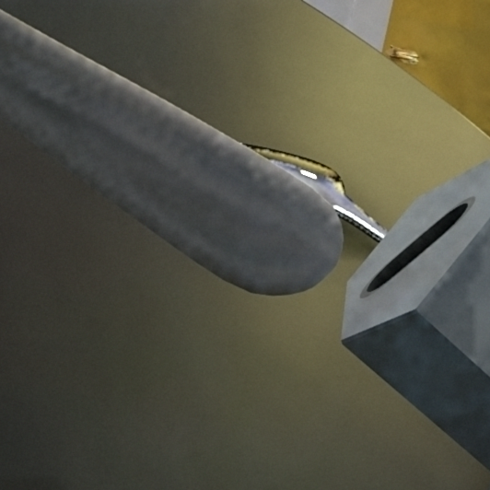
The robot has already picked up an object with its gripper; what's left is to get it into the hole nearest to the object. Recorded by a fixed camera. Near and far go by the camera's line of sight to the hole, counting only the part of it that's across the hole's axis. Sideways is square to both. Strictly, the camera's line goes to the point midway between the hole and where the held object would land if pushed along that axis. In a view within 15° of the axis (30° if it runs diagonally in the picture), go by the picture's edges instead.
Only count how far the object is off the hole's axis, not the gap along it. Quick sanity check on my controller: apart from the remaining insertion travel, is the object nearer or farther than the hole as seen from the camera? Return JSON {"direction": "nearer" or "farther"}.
{"direction": "farther"}
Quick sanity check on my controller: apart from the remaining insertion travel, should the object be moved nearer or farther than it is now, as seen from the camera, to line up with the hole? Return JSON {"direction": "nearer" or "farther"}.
{"direction": "nearer"}
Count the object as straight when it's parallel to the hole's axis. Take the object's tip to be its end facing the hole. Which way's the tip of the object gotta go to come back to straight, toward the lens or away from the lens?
Toward
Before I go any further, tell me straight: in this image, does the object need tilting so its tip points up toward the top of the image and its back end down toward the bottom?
No
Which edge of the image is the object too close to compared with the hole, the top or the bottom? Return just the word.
bottom
